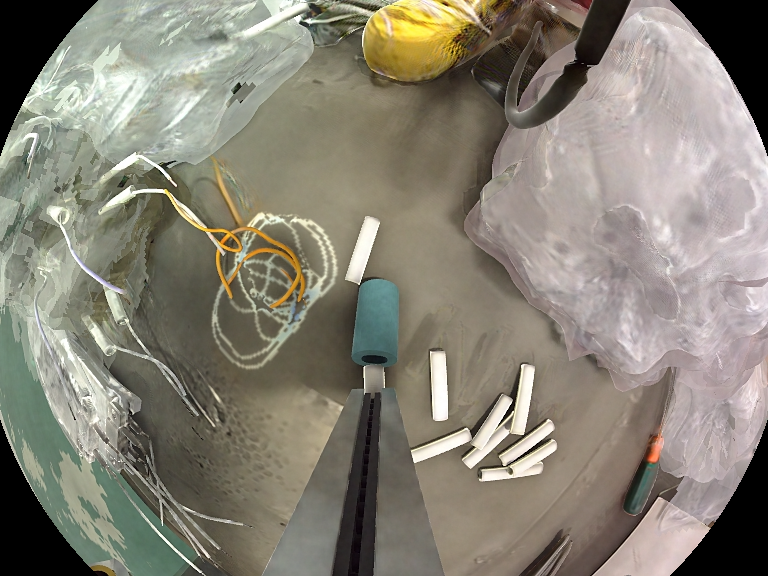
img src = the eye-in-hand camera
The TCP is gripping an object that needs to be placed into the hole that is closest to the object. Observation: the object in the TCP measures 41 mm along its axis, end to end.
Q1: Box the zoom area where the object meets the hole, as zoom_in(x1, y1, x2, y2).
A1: zoom_in(330, 330, 430, 430)
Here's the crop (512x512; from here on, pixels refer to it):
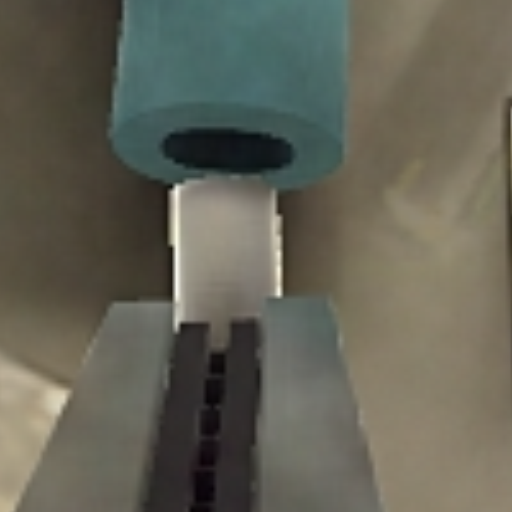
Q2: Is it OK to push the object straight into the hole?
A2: Not yet. Tilt the object's back end 6° to the left and 6° nearer to the camera, pivoting on its leading end. Move the object 1.5 mm further from the camera. Then guide it straight in.
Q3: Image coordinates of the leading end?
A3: [223, 186]
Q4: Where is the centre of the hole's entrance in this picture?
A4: [227, 151]
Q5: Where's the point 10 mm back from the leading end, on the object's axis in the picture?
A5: [228, 315]
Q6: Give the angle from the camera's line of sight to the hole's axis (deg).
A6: 67
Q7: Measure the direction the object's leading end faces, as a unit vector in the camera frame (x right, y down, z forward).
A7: [-0.05, -0.85, 0.52]
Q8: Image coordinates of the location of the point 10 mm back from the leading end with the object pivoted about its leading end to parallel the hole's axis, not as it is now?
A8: [215, 311]
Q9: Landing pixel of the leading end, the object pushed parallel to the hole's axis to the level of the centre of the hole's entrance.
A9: [226, 143]
